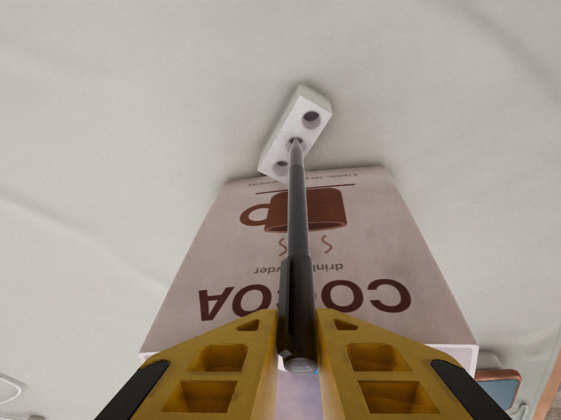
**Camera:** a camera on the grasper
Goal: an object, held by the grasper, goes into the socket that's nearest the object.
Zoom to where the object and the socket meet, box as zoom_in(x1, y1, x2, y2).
zoom_in(260, 90, 360, 190)
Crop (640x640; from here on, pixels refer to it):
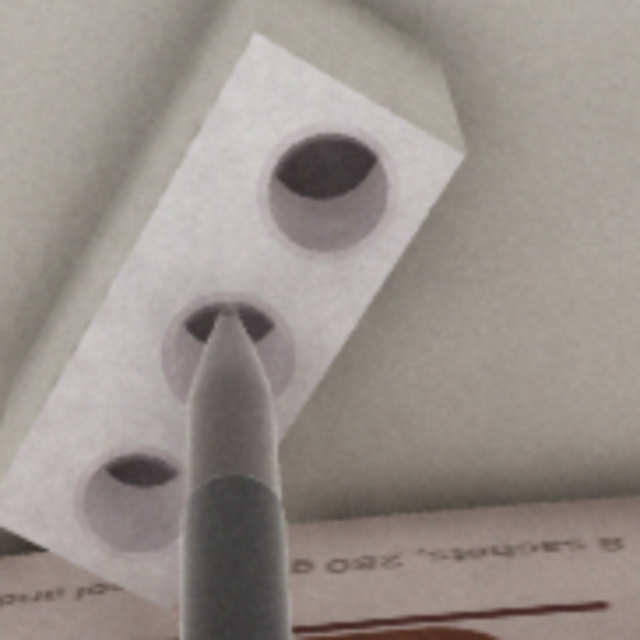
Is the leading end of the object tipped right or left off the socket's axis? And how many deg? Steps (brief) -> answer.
Leading end at [228, 308]
50 mm back along its center line: [232, 570]
If it were straight, that would be at [223, 534]
The difference has a component of 10.2 px right
At about 12.37 px/mm, that's 10.2 / 12.37 = 0.8 mm
Its rear end leans asin(0.8 / 50) = 1° that way, so its leading end points left
Final answer: 1 deg left
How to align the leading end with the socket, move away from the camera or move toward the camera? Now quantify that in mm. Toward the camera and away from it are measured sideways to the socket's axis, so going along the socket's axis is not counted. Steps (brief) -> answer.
Leading end at [228, 308], socket at [228, 356]
Gap along the axis ≈ 1.4 mm
Pushed straight in, it lands at [228, 303]
Its miss has a component of 53.1 px toward the camera
Scale that way ≈ 9.3 px/mm
Offset = 53.1 / 9.3 = 5.7 mm
Final answer: 5.7 mm away
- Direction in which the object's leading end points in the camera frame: [0.03, -0.61, 0.79]
